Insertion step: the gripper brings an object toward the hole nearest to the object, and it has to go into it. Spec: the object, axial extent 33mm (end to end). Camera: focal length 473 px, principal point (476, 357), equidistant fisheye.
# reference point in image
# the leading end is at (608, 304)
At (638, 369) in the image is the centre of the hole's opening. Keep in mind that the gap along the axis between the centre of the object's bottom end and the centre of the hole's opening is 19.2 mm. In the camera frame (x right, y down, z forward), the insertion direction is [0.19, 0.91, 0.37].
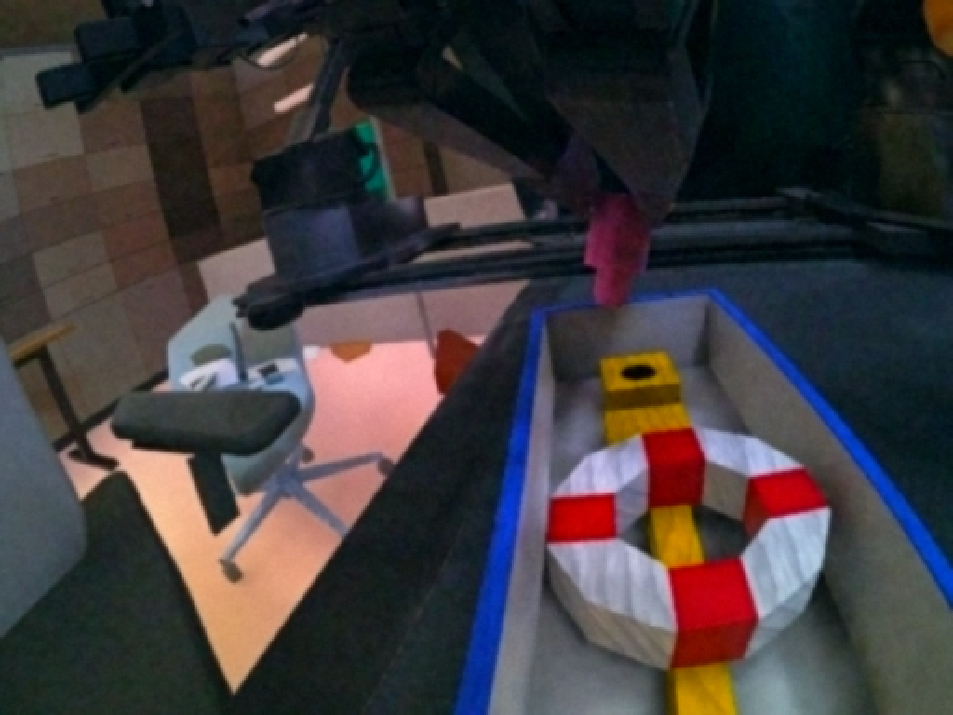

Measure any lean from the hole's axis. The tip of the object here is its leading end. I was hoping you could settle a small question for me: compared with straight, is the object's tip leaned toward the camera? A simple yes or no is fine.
Yes
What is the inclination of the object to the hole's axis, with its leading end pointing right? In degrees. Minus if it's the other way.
-15.2
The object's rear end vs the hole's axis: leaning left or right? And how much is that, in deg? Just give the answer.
right, 15.2°
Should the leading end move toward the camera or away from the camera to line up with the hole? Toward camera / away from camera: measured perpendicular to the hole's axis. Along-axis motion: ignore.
toward
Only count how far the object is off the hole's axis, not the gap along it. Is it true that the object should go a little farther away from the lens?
No
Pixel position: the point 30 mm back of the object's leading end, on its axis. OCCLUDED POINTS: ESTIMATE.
(623, 206)
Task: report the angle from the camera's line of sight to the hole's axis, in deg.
64.0°
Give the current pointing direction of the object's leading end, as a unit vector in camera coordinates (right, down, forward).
[-0.10, 0.94, 0.31]
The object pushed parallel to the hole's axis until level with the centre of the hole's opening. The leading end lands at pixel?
(614, 362)
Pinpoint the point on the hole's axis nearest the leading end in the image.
(634, 310)
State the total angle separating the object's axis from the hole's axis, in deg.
17.5°
